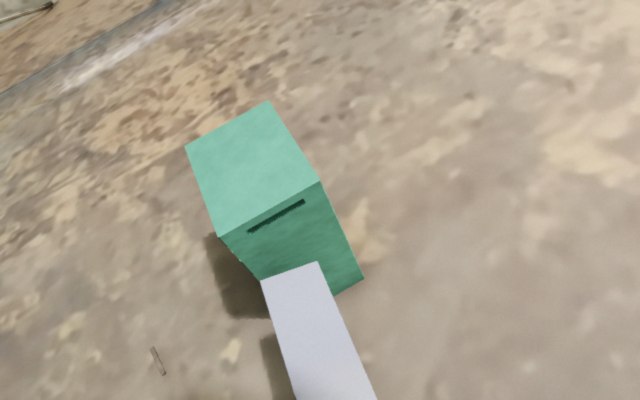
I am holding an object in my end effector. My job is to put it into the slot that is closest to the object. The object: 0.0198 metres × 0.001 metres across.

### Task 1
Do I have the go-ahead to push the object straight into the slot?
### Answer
Not yet. Tilt the object's rear end 4.4° right, pivoting on its leading end. Roll it 12.8° counterclockwise, as seen from its rear end. Shift the object 4.0 mm right and 10.4 mm toward the camera. Then push it straight in.
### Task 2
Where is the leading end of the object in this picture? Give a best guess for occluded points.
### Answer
[288, 271]
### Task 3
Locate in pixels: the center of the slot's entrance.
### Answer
[275, 217]
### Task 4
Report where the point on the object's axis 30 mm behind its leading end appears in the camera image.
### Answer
[319, 355]
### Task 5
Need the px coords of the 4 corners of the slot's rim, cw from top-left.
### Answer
[245, 231], [303, 198], [305, 203], [248, 235]
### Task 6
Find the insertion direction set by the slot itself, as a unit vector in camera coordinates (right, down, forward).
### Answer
[-0.41, -0.66, 0.62]
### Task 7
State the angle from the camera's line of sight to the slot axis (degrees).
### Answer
50.6°
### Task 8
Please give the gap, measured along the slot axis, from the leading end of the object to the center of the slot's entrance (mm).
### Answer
14.5 mm
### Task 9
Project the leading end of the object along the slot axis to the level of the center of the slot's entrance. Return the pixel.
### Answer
[273, 239]
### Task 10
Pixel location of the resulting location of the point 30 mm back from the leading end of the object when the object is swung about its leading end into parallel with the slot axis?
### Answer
[328, 353]
